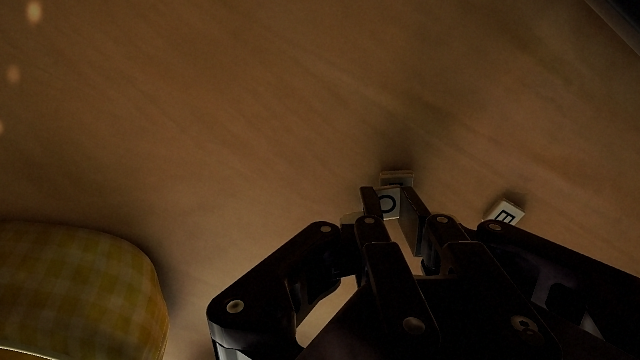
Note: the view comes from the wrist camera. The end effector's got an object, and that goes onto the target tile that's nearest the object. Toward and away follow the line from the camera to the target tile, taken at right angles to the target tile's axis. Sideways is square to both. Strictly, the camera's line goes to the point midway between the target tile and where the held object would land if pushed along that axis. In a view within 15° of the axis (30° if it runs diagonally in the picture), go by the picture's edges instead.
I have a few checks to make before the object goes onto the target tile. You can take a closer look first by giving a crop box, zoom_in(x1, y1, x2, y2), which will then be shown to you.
zoom_in(320, 130, 440, 250)
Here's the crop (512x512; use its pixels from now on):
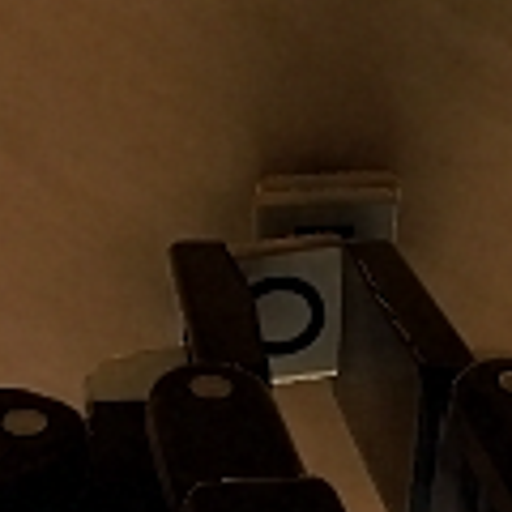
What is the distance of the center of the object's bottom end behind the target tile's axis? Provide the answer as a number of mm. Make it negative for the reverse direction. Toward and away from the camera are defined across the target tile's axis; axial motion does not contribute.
0.2
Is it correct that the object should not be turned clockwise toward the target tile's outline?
No
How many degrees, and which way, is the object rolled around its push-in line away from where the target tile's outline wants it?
6° counterclockwise.
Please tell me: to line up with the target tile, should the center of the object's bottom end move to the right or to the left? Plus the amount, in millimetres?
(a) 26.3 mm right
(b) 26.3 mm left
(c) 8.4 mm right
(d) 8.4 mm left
c
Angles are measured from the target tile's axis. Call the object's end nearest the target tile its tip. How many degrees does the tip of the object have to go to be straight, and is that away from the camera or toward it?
9°, toward the camera
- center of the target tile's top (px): [323, 263]
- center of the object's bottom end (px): [273, 306]
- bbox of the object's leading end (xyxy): [194, 228, 350, 381]
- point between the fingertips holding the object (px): [274, 308]
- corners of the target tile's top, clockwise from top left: [256, 202], [400, 195], [388, 322], [250, 328]
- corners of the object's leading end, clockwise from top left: [194, 248], [338, 228], [350, 363], [210, 381]
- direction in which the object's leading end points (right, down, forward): [0.02, -0.26, 0.97]
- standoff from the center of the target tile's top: 4.3 mm
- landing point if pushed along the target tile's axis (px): [266, 291]
